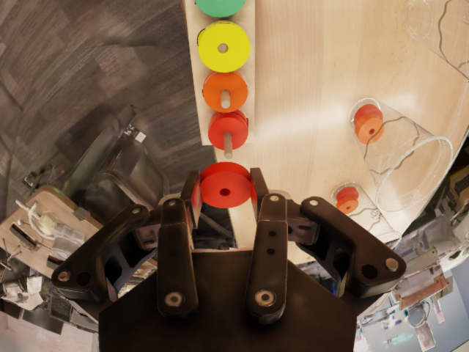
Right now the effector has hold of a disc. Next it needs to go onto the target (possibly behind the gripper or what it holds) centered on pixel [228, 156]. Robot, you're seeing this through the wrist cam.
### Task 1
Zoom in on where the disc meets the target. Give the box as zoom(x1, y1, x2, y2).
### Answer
zoom(190, 130, 290, 230)
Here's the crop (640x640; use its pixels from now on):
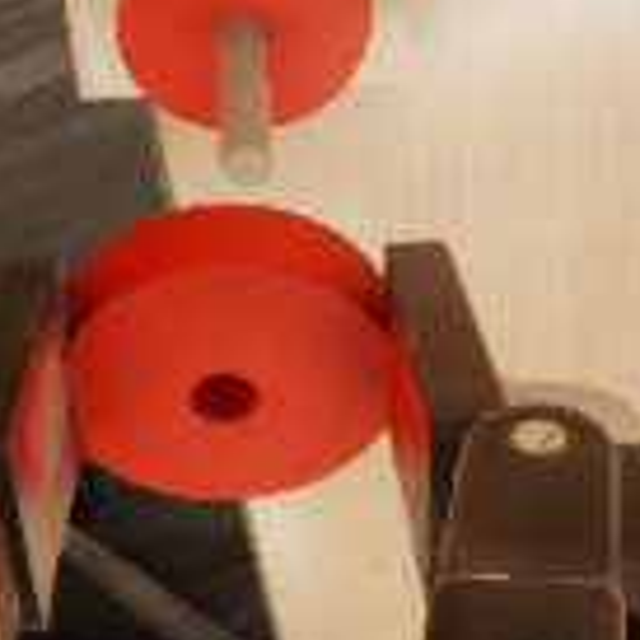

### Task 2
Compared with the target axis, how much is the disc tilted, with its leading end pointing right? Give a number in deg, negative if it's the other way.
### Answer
0

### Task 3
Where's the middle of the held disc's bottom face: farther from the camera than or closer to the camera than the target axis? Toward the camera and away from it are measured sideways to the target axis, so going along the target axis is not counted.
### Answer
Closer

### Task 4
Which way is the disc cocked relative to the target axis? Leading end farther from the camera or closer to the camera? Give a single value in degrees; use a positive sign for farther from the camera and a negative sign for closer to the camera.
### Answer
0

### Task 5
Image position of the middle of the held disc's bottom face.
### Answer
[226, 327]

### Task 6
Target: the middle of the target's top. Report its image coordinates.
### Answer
[248, 169]

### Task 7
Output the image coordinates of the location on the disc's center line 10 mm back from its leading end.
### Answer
[229, 394]

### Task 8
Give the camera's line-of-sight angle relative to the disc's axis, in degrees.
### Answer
45

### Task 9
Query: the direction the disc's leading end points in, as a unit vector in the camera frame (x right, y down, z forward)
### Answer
[-0.05, -0.69, 0.72]

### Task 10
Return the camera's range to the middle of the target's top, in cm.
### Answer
18.0 cm

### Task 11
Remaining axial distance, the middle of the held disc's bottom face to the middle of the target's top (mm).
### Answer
29.6 mm

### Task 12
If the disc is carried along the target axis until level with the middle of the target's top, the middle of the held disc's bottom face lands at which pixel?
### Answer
[219, 161]

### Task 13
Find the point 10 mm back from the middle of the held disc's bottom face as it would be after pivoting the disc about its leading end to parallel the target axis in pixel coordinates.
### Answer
[229, 394]
